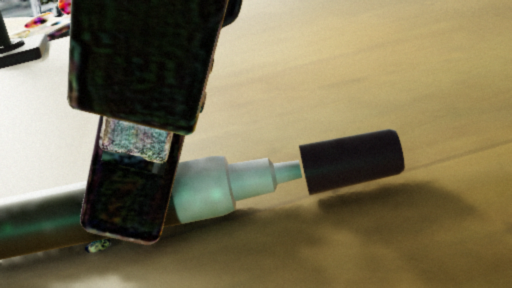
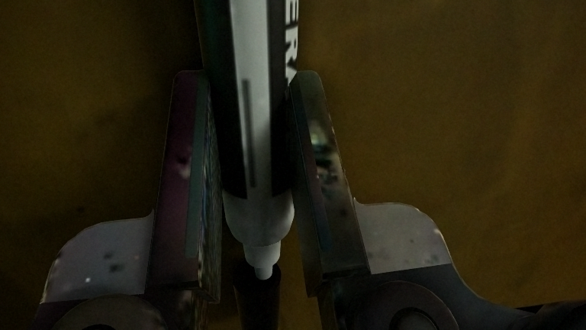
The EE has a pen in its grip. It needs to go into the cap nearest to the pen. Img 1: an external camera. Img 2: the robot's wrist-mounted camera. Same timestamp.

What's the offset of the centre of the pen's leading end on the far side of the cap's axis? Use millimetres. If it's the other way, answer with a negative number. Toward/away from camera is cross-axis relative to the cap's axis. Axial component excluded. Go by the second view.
0.2
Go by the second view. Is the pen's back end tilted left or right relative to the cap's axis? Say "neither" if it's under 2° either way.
neither
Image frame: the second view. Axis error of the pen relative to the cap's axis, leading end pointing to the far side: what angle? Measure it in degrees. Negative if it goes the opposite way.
1
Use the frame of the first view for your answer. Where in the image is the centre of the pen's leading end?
(300, 169)
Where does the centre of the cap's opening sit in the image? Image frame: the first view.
(304, 170)
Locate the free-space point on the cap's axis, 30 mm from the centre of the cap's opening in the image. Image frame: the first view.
(199, 192)
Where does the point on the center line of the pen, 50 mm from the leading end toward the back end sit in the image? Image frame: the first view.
(127, 203)
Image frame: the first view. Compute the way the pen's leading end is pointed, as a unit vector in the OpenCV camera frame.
[0.98, -0.20, -0.03]
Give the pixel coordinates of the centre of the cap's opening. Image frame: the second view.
(257, 275)
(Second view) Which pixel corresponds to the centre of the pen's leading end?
(263, 272)
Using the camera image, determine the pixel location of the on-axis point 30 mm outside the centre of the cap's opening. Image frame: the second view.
(252, 197)
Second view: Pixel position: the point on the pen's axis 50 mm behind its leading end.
(254, 118)
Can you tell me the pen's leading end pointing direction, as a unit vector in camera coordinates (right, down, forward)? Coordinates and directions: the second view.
[-0.02, 0.83, 0.56]
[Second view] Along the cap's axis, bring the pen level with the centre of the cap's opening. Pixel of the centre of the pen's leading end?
(263, 274)
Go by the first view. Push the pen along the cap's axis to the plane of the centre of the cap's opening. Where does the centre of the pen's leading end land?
(303, 168)
